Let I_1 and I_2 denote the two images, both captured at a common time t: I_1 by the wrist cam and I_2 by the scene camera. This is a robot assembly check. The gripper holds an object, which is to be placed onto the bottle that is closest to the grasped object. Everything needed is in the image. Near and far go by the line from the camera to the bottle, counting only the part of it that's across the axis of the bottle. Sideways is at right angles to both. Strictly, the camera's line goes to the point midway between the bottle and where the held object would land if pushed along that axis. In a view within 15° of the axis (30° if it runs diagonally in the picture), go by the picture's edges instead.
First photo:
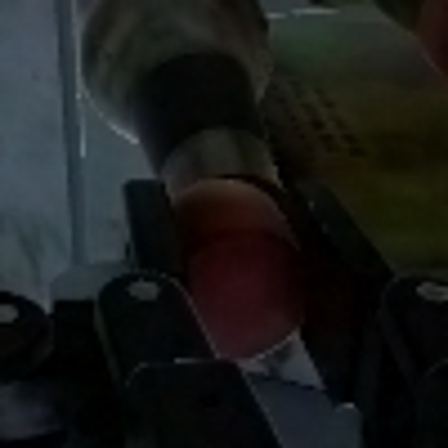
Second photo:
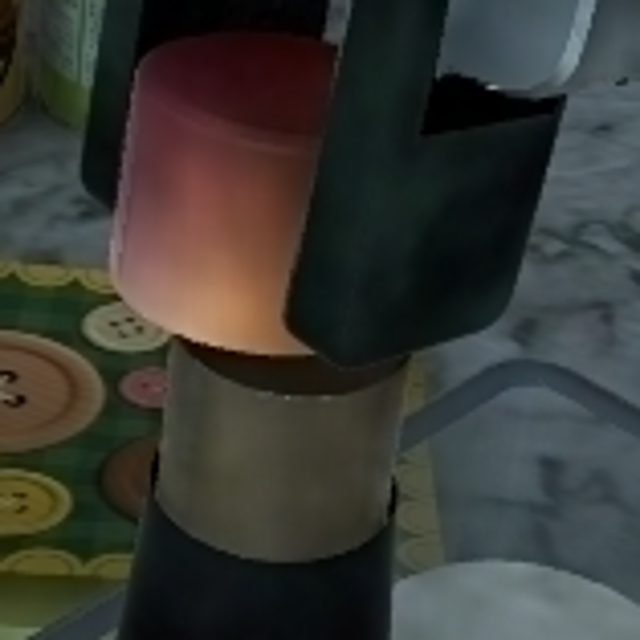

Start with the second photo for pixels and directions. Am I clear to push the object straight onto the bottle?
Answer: No. Tilt the object's rear end 2 degrees left and 5 degrees towards the camera, pivoting on its leading end. Move the object 0.0040 m right and 0.0012 m towards the camera. Then push it straight on.
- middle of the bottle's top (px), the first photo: [234, 225]
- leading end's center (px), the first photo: [215, 242]
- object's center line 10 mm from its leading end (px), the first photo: [224, 270]
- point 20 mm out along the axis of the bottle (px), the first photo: [258, 291]
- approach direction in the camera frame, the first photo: [-0.02, -0.49, 0.87]
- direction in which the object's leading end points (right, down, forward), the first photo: [0.01, -0.41, 0.91]
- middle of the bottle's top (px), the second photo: [294, 324]
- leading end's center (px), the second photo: [253, 284]
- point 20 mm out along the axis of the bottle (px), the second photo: [321, 122]
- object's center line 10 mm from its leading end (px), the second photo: [271, 180]
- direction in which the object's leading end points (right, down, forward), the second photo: [-0.18, 0.91, 0.38]
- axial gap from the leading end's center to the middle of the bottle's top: 0.0028 m
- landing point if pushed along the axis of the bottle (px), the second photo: [250, 310]
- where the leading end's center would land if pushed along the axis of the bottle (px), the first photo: [213, 234]
